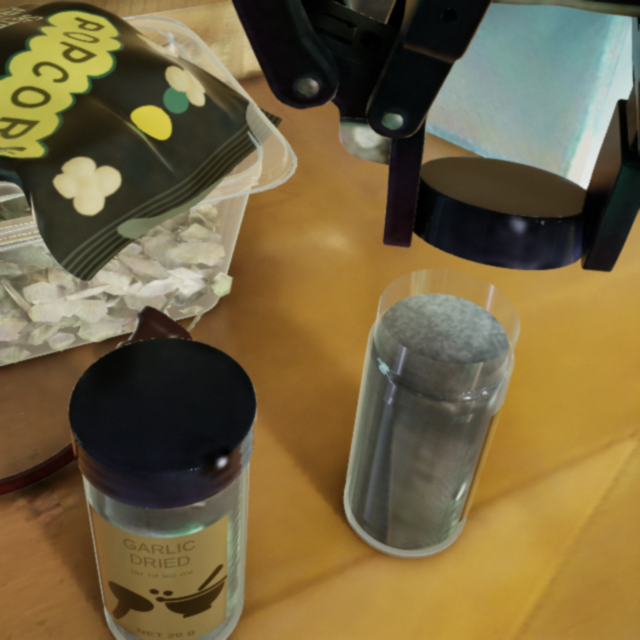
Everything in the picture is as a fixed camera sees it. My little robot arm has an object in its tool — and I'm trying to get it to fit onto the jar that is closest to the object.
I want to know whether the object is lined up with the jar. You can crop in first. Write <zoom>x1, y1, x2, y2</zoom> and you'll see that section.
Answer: <zoom>290, 180, 640, 530</zoom>
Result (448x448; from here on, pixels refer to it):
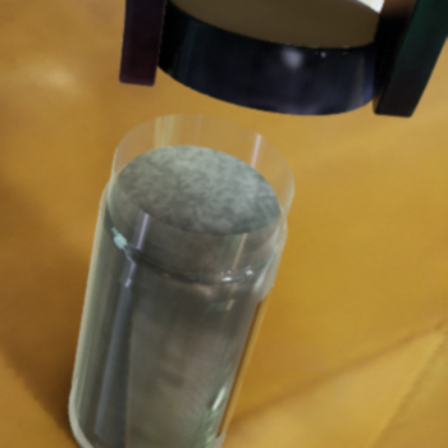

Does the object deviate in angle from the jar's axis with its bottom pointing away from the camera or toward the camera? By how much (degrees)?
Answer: Toward, 15°

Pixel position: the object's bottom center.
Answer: [261, 68]

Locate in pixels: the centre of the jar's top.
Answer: [197, 199]

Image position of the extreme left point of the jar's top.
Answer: [115, 179]

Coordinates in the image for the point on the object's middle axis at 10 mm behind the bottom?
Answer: [272, 20]

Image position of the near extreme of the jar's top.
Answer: [182, 256]

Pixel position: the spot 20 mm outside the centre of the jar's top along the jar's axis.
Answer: [213, 129]

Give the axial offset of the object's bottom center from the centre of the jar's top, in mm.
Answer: 37.8 mm

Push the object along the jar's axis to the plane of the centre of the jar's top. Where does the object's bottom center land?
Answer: [225, 206]

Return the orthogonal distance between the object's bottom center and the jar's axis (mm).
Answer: 6.5 mm
